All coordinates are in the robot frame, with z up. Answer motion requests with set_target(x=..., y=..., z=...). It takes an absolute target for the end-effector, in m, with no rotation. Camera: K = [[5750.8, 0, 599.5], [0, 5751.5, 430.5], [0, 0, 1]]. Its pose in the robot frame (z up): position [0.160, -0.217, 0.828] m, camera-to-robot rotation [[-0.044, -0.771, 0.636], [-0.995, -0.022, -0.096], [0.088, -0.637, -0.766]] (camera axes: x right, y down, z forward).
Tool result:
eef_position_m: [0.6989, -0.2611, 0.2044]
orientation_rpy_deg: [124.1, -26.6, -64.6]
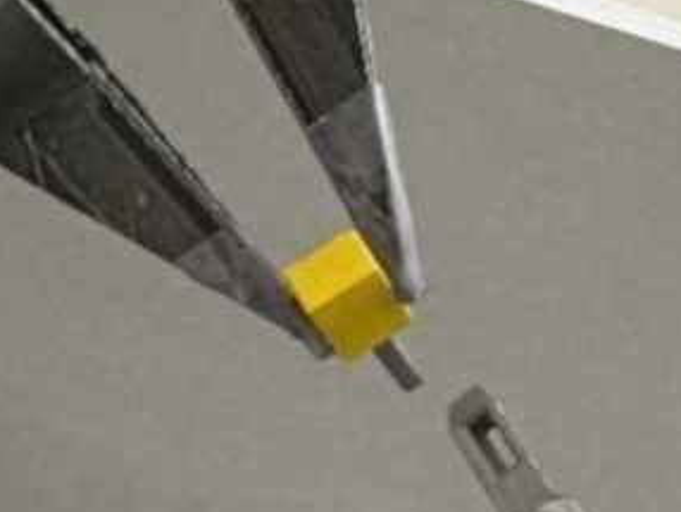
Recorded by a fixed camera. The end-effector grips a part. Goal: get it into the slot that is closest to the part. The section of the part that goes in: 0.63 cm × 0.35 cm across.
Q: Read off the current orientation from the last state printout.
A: [124.1, -26.6, -64.6]
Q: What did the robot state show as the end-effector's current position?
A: [0.6989, -0.2611, 0.2044]
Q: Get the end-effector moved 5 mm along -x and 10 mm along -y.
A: set_target(x=0.6939, y=-0.2711, z=0.2044)
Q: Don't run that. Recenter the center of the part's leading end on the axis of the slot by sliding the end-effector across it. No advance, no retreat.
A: set_target(x=0.6909, y=-0.2658, z=0.2028)
